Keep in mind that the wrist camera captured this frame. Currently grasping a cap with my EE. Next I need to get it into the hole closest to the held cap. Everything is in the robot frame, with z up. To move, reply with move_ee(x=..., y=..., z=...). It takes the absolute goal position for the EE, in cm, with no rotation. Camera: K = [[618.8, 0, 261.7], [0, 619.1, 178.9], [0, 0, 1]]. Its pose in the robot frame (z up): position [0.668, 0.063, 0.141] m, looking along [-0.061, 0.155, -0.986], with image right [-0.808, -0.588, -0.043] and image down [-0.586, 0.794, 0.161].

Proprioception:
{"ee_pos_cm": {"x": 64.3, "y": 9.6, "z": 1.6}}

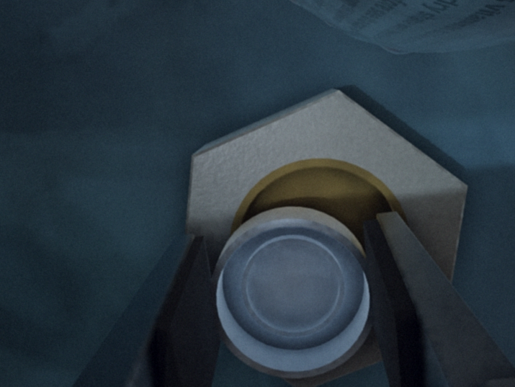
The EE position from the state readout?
{"x": 64.3, "y": 9.6, "z": 1.6}

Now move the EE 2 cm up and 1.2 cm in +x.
move_ee(x=65.5, y=9.6, z=3.6)

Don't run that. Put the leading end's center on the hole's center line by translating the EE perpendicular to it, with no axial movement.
move_ee(x=64.3, y=8.7, z=1.6)
